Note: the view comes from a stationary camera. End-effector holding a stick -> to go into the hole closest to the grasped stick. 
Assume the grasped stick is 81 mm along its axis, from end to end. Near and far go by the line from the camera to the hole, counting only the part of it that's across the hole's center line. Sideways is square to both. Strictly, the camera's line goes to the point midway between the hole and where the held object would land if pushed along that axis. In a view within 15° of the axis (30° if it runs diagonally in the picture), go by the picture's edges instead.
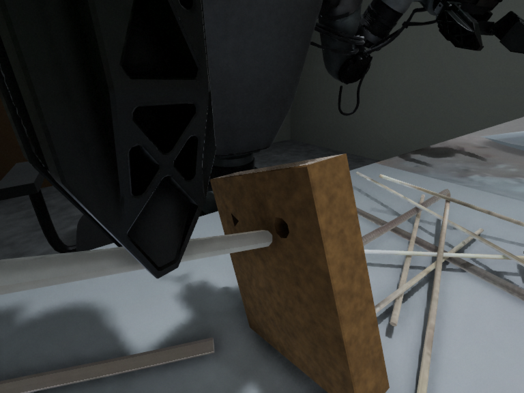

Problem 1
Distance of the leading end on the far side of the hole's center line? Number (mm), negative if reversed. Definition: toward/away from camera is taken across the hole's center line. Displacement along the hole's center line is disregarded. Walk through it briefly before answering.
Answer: Leading end at [265, 238], hole at [281, 228]
Gap along the axis ≈ 1.9 mm
Pushed straight in, it lands at [269, 236]
Its miss has a component of 14.3 px away from the camera
Scale that way ≈ 1.4 px/mm
Offset = 14.3 / 1.4 = 10.2 mm
=> 10.2

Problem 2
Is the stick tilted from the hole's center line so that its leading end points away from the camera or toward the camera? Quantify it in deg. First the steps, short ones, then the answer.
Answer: If it were straight, the stick would be seen about 61° from end-on
It's seen about 39° from end-on
Its back end leans 61 - 39 = 22° toward the camera, so its leading end points away from the camera
=> away, 22°

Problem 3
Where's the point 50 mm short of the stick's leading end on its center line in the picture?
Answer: [133, 256]

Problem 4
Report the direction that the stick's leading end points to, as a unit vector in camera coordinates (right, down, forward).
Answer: [0.63, 0.04, 0.77]

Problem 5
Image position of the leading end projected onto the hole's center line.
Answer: [277, 230]
